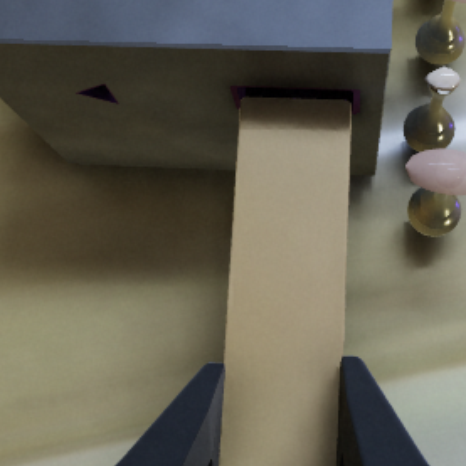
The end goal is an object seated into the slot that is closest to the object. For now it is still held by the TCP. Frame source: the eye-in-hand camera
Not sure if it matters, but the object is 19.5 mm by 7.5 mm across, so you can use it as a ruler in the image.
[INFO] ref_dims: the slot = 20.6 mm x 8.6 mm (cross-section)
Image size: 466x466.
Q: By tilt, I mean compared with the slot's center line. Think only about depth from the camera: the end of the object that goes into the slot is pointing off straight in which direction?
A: Toward the camera
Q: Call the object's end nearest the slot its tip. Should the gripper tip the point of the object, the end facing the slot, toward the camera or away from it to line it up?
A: Away from it
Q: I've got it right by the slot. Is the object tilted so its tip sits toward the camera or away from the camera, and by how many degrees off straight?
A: Tip toward the camera, 5°
